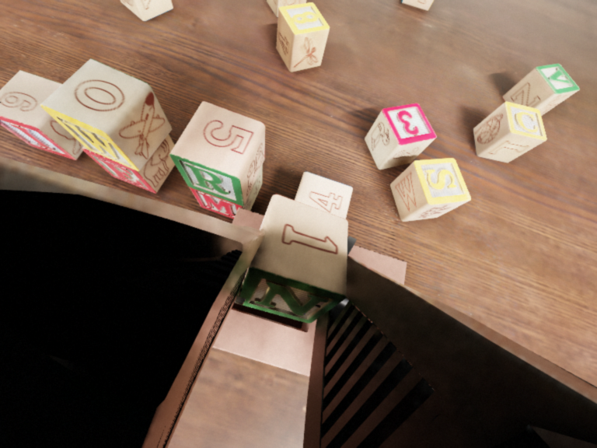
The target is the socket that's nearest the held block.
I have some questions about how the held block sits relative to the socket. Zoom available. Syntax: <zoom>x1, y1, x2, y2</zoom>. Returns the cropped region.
<zoom>190, 210, 390, 410</zoom>
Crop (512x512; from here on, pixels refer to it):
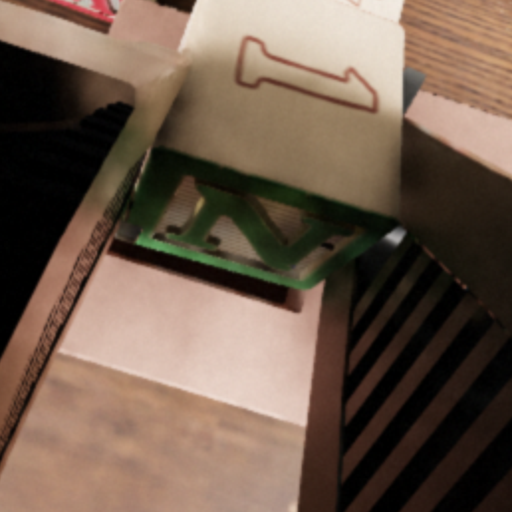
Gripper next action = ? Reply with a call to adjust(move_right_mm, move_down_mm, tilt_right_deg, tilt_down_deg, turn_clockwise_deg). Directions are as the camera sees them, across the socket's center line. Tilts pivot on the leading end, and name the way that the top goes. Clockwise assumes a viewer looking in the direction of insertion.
adjust(0.1, -0.6, -12, 17, 3)
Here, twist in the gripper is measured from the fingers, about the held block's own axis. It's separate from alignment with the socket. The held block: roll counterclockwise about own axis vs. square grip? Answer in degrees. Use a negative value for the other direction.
3.0
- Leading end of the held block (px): (234, 173)
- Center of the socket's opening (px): (231, 175)
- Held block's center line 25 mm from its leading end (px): (288, 95)
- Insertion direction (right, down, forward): [-0.14, 0.32, 0.94]
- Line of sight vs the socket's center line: 7.4°
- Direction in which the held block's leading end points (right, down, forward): [-0.33, 0.57, 0.75]
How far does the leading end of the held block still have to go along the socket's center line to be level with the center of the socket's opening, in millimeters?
Hard to tell when looking along the axis: roughly 1 to 13 mm. A side view would help.
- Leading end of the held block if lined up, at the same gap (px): (235, 169)
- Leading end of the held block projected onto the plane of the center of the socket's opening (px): (230, 178)
